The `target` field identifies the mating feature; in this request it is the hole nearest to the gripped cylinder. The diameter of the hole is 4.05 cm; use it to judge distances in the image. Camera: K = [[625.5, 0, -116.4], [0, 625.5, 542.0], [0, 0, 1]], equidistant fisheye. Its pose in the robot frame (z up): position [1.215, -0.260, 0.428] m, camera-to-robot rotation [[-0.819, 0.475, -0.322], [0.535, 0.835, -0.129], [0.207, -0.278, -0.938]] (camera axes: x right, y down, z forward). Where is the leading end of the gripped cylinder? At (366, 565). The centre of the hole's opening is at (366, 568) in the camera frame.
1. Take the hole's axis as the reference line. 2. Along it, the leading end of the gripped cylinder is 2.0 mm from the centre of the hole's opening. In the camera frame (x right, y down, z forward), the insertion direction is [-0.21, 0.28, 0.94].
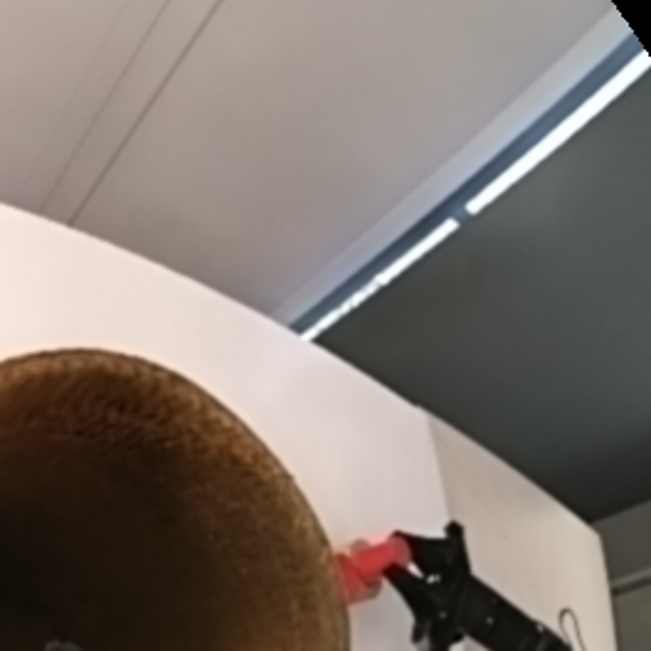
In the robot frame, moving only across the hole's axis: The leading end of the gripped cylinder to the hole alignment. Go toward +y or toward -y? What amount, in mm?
Hard to tell from this view: somewhere between 0.0 mm and 12.0 mm +y. A closer look or another angle would help.
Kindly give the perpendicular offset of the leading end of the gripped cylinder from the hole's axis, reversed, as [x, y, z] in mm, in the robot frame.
[-0.9, 3.6, 0.0]
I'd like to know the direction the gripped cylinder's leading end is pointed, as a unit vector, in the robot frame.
[-0.02, 0.00, -1.00]
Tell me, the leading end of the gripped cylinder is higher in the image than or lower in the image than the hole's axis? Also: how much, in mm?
Hard to tell from this view: probably between 5.0 mm higher and 6.0 mm lower. A closer look or another angle would help.
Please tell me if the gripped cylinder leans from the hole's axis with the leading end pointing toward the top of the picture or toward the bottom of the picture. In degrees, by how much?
1° up
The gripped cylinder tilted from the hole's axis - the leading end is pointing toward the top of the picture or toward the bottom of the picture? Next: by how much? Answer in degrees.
1° up
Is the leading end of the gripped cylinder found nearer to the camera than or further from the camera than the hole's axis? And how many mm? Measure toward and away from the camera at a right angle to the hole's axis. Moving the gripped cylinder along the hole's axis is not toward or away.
Hard to tell from this view: somewhere between 9.0 mm nearer and 13.0 mm further. A closer look or another angle would help.
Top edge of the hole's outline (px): (361, 549)
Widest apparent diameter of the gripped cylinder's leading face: 34 px
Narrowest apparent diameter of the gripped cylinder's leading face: 17 px
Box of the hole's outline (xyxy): [356, 549, 377, 587]
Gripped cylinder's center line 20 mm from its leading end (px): (380, 560)
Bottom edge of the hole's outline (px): (371, 587)
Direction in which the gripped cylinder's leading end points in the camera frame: [-0.19, 0.27, 0.94]
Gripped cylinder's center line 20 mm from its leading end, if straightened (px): (380, 560)
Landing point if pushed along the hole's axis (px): (365, 565)
